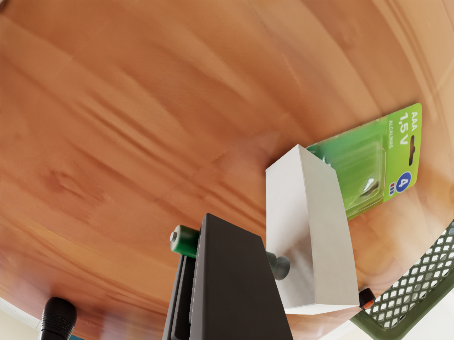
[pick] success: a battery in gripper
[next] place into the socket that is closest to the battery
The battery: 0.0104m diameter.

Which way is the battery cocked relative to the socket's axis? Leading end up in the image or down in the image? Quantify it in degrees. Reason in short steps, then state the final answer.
Leading end at [269, 264]
30 mm back along its center line: [207, 247]
If it were straight, that would be at [209, 246]
The difference has a component of 1.5 px down in the image
At about 2.64 px/mm, that's 1.5 / 2.64 = 0.6 mm
Its rear end leans asin(0.6 / 30) = 1° that way, so its leading end points up in the image
=> 1° up
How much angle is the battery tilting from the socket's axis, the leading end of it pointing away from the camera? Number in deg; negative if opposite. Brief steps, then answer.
If it were straight, the battery would be seen about 50° from end-on
It's seen about 52° from end-on
Its rear end leans 52 - 50 = 2° away from the camera, so its leading end points towards the camera
=> -2
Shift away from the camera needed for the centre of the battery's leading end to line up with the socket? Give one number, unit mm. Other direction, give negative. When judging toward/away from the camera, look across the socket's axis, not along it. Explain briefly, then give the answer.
Leading end at [269, 264], socket at [280, 267]
Gap along the axis ≈ 6.2 mm
Pushed straight in, it lands at [279, 266]
Its miss has a component of 1.2 px away from the camera
Scale that way ≈ 1.49 px/mm
Offset = 1.2 / 1.49 = 0.8 mm
=> -0.8
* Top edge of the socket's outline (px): [284, 255]
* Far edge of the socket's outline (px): [272, 265]
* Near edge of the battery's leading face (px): [277, 266]
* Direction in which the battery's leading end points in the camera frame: [0.85, 0.39, 0.35]
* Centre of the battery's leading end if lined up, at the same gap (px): [270, 265]
